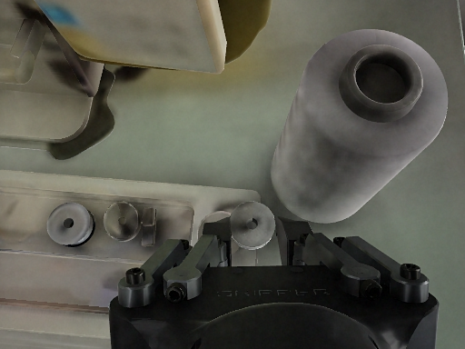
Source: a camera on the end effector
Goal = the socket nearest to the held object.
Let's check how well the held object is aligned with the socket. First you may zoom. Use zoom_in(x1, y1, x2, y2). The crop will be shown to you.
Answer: zoom_in(150, 100, 360, 310)
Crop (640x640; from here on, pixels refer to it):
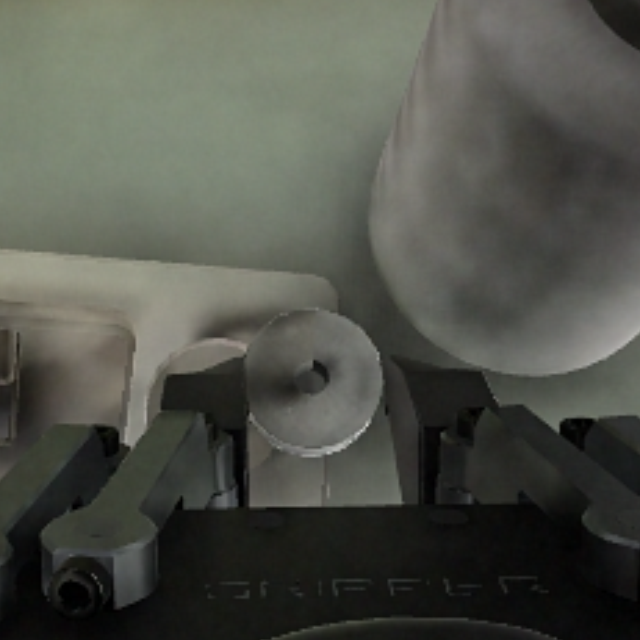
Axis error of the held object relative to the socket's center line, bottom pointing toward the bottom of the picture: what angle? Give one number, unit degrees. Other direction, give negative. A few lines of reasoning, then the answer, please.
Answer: Bottom at [309, 388]
10 mm back along its center line: [311, 378]
If it were straight, that would be at [312, 377]
The difference has a component of 0.4 px toward the bottom of the picture
At about 5.47 px/mm, that's 0.4 / 5.47 = 0.1 mm
Its rear end leans asin(0.1 / 10) = 1° that way, so its bottom points toward the top of the picture
Final answer: -1
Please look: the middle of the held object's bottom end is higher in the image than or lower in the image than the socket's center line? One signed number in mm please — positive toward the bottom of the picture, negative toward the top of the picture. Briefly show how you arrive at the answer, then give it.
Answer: Bottom at [309, 388], socket at [215, 407]
Gap along the axis ≈ 8.0 mm
Pushed straight in, it lands at [307, 395]
Its miss has a component of 12.2 px toward the top of the picture
Scale that way ≈ 5.13 px/mm
Offset = 12.2 / 5.13 = 2.4 mm
Final answer: -2.4
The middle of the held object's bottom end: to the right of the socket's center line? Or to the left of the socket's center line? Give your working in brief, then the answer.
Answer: Bottom at [309, 388], socket at [215, 407]
Gap along the axis ≈ 8.0 mm
Pushed straight in, it lands at [307, 395]
Its miss has a component of 92.5 px right
Scale that way ≈ 5.16 px/mm
Offset = 92.5 / 5.16 = 17.9 mm
Final answer: Right
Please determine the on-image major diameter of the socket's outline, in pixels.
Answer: 143 px
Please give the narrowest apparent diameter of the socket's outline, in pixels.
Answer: 140 px
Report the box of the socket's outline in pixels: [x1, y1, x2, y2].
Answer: [143, 337, 286, 479]
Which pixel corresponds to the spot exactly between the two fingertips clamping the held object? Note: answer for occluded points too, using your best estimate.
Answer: [310, 371]
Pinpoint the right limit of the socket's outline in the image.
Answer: [286, 407]
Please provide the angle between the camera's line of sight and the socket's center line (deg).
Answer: 10°
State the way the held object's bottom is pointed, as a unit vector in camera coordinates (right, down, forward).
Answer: [0.00, 0.30, 0.95]
